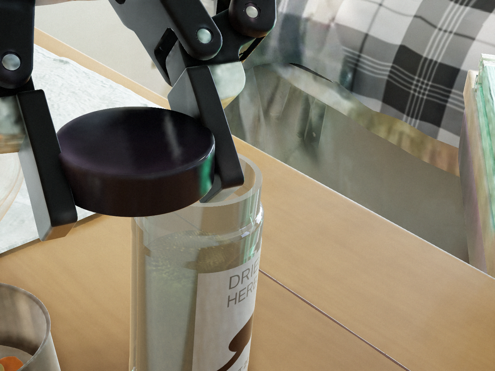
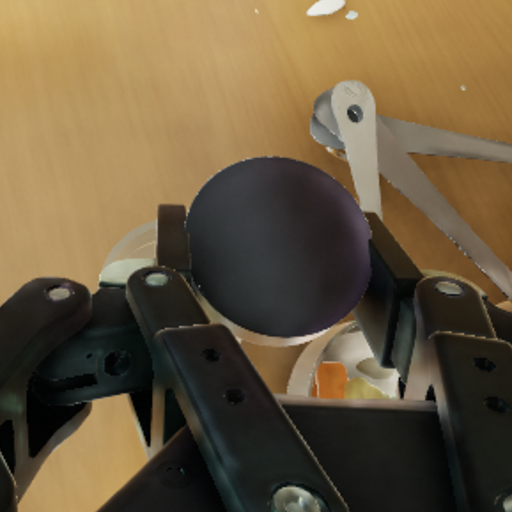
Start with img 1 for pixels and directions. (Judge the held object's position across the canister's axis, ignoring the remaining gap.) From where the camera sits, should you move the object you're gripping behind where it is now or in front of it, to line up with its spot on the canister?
Behind

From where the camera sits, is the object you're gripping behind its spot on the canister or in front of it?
In front

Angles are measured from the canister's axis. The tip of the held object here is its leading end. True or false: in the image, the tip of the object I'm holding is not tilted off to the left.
True

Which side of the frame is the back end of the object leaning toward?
Left

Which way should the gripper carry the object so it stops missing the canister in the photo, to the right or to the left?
It should carry it to the right.
